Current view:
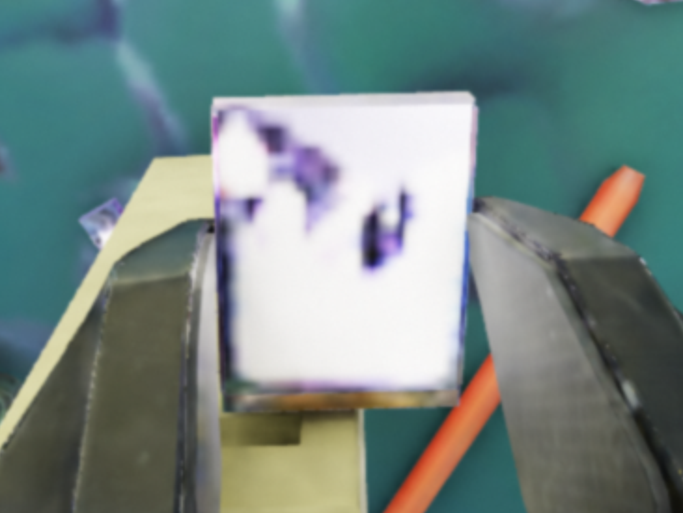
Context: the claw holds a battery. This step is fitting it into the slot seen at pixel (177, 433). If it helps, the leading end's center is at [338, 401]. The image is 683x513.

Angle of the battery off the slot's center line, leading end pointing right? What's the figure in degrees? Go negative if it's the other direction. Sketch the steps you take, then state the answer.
Leading end at [338, 401]
30 mm back along its center line: [341, 154]
If it were straight, that would be at [321, 157]
The difference has a component of 21.2 px right
At about 9.4 px/mm, that's 21.2 / 9.4 = 2.3 mm
Its rear end leans asin(2.3 / 30) = 4° that way, so its leading end points left
Answer: -4

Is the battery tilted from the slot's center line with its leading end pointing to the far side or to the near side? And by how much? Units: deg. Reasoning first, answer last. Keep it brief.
If it were straight, the battery would be seen about 58° from end-on
It's seen about 59° from end-on
Its rear end leans 59 - 58 = 1° to the far side, so its leading end points to the near side
Answer: 1° to the near side

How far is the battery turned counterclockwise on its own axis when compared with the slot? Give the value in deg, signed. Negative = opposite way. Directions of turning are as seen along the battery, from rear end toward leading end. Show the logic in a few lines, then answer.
Across its leading end, its midline runs from [221, 404] to [455, 398]
Matched to the slot, that would run from [222, 397] to [458, 405]
So it's rolled about 7° counterclockwise
Answer: 7

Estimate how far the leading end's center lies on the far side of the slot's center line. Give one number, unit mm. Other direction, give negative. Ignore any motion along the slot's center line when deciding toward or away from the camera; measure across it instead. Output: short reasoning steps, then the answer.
Leading end at [338, 401], slot at [177, 433]
Gap along the axis ≈ 1.7 mm
Pushed straight in, it lands at [339, 413]
Its miss has a component of 2.2 px to the far side
Scale that way ≈ 4.85 px/mm
Offset = 2.2 / 4.85 = 0.5 mm
Answer: 0.5
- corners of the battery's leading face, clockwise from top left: [221, 394], [451, 388], [460, 408], [221, 415]
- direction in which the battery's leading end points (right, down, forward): [0.02, 0.95, 0.32]
